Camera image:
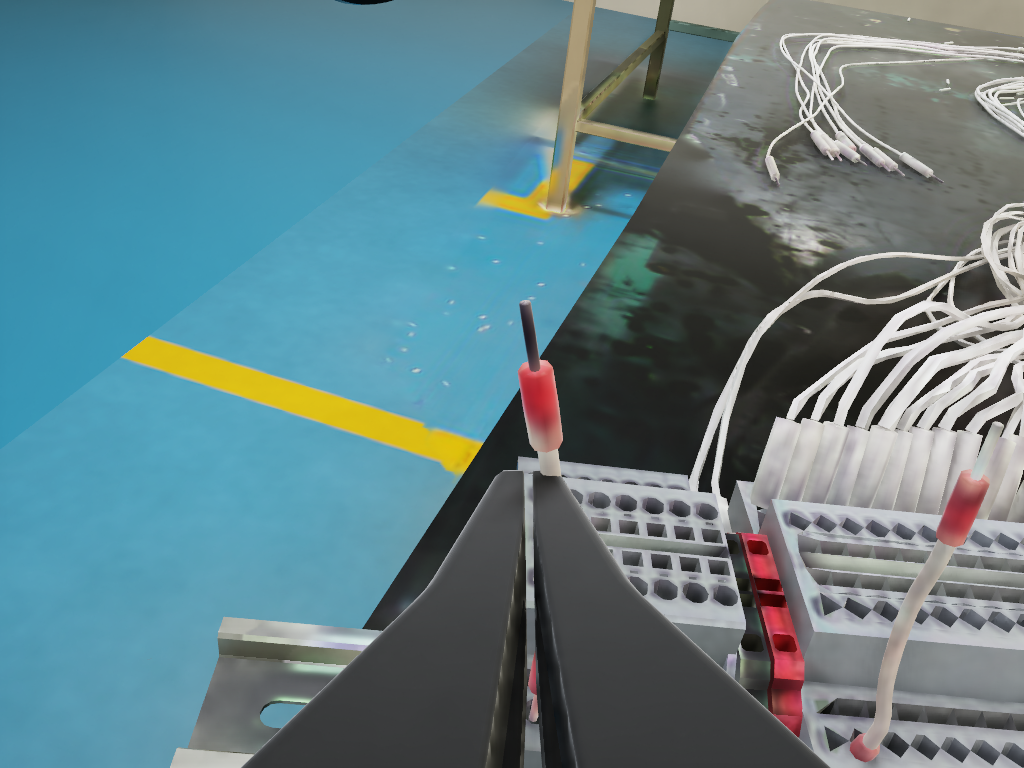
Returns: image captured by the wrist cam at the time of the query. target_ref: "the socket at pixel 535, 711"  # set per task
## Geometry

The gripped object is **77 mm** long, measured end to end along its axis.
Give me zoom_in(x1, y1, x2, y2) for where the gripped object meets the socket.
zoom_in(450, 548, 670, 768)
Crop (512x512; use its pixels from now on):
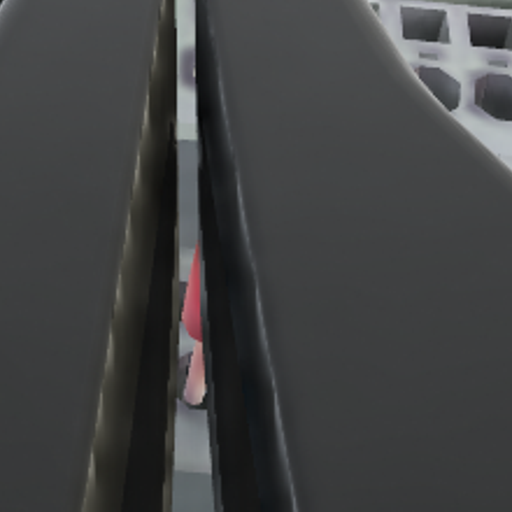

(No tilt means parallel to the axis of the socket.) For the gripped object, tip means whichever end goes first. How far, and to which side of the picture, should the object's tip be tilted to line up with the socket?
8° to the left

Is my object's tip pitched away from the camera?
Yes.

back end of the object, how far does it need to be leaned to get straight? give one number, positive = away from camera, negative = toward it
+6°

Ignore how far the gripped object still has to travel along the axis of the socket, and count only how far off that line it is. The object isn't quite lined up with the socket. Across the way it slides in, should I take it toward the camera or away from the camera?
away
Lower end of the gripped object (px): (195, 396)
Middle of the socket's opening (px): (198, 381)
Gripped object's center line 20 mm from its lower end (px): (187, 210)
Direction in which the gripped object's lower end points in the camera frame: [0.04, 0.79, 0.61]
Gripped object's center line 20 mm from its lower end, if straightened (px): (234, 192)
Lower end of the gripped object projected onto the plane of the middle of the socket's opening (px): (192, 410)
